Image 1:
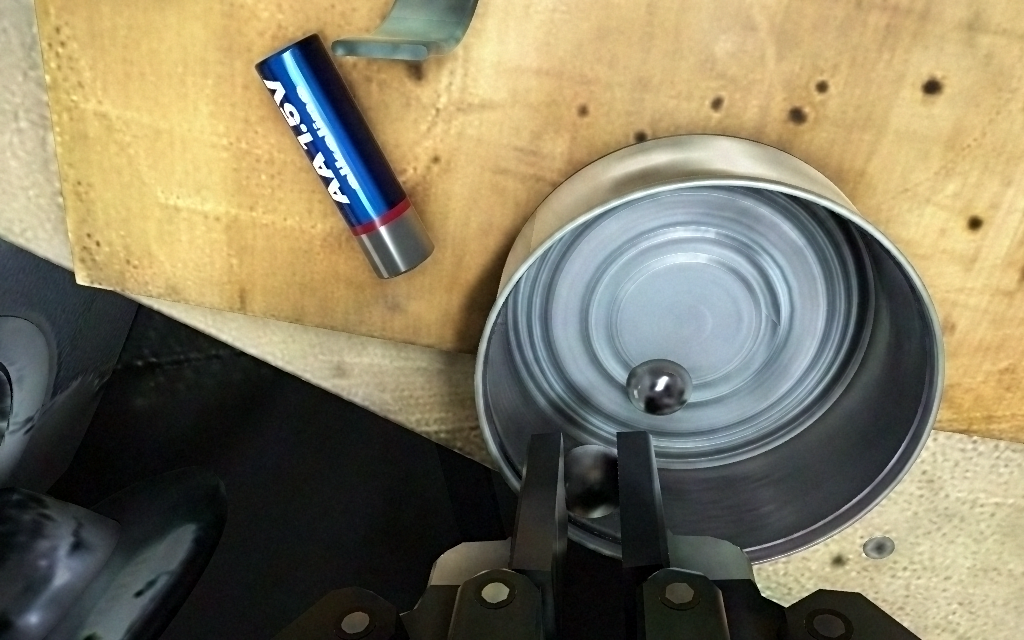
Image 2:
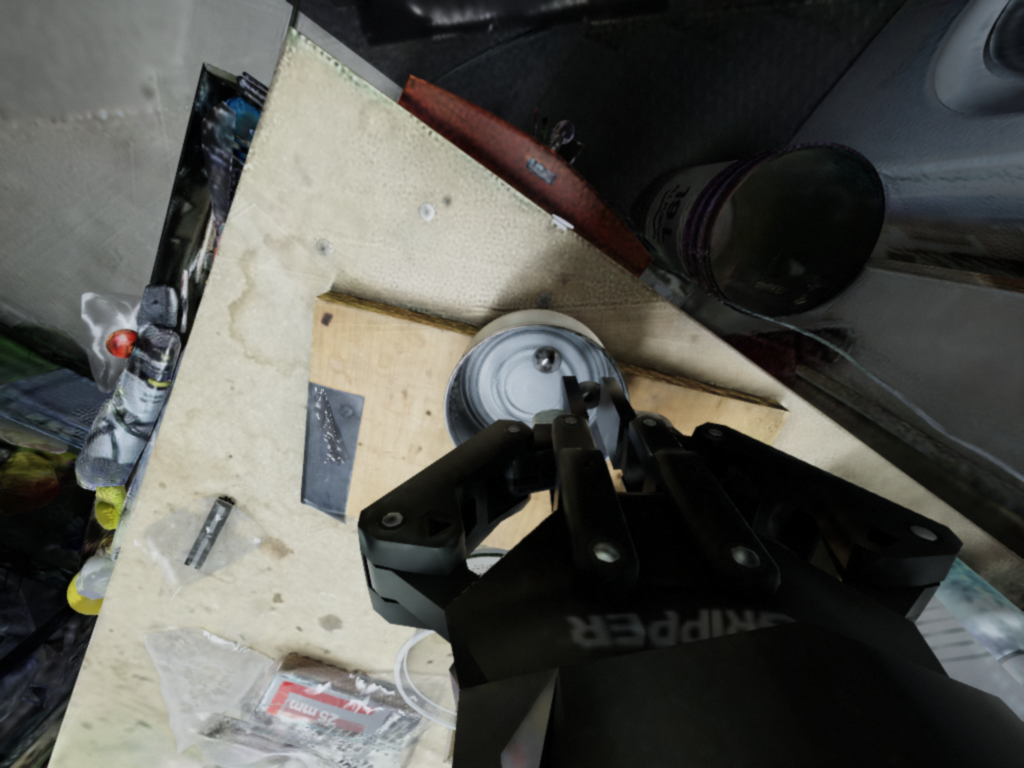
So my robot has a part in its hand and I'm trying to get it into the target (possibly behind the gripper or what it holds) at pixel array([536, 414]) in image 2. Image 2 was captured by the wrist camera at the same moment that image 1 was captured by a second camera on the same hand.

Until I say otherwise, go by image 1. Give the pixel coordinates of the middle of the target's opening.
(701,398)

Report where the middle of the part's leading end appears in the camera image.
(590,478)

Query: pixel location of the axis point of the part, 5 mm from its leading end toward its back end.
(590,490)

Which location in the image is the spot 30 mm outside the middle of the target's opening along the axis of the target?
(724,501)

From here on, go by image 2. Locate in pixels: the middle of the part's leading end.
(586,394)

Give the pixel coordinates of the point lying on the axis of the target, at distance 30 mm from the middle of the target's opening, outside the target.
(538,451)

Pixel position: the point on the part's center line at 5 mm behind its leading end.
(588,401)

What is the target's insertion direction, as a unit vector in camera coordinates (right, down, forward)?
[0.03, -0.41, 0.91]

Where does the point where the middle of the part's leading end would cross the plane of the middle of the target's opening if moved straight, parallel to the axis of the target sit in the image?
(585,388)

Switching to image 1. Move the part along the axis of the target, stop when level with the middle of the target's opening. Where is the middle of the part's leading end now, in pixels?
(590,461)

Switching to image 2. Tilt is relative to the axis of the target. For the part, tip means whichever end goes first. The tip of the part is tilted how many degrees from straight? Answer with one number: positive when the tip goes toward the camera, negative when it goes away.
+11°

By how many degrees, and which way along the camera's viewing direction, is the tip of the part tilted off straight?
11° toward the camera

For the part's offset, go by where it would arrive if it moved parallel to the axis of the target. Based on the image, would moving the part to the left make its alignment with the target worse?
No

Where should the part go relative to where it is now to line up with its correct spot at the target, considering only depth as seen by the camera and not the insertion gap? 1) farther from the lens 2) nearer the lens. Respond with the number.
1

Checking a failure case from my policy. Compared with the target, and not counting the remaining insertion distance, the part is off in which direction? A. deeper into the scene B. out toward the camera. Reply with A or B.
B

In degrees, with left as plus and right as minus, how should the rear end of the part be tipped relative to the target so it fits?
-2°

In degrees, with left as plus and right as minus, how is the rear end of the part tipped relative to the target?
+2°

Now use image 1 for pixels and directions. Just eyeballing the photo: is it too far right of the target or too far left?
It's too far left.

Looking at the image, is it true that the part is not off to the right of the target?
Yes
